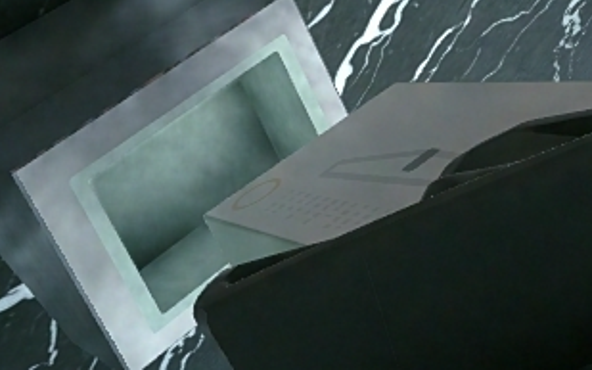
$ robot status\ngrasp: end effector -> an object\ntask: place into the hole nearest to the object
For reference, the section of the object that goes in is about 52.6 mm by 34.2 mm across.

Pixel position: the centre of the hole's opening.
(221, 178)

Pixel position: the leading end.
(340, 213)

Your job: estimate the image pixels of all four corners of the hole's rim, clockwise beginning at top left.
(86, 180), (277, 49), (339, 176), (162, 315)

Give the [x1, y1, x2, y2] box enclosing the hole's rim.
[86, 49, 339, 315]

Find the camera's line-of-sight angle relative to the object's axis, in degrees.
26 deg

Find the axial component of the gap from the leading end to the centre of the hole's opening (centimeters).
3.51 cm

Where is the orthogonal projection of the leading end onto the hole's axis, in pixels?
(301, 200)

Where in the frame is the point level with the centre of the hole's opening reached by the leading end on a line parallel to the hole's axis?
(257, 190)

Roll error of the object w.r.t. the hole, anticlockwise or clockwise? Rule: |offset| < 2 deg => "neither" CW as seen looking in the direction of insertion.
neither

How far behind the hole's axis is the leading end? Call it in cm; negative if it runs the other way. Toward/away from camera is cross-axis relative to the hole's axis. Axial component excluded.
1.04

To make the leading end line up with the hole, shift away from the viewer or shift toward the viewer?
Toward

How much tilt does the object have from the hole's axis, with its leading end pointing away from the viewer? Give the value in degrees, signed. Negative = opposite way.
10
